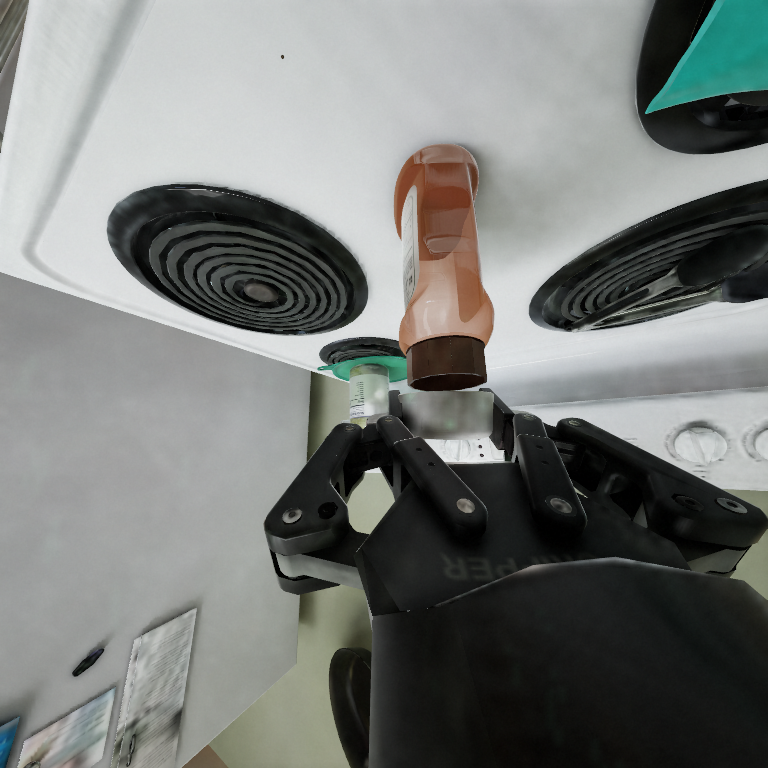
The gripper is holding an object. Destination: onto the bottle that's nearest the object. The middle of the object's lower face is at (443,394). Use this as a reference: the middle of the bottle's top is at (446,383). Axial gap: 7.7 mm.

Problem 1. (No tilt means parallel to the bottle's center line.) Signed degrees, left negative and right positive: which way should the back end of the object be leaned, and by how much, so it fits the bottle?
+2.0°
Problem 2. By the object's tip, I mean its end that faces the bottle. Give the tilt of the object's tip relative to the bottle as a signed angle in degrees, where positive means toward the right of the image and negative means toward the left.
+2.0°
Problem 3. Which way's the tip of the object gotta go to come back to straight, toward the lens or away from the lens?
Away
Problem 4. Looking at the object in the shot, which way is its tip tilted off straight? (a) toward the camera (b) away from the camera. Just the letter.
a
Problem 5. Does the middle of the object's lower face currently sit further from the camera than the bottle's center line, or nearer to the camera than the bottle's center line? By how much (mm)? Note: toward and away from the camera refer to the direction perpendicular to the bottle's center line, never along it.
Unclear from this view: somewhere between 9.0 mm nearer and 3.0 mm further. I'd look again from closer, or from another side.
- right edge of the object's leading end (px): (493,393)
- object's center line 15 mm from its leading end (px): (444,420)
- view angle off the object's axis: 85.8°
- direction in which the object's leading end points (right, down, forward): [0.00, -0.99, 0.12]
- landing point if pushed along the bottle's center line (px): (442,382)
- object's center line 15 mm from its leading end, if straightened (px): (445,420)
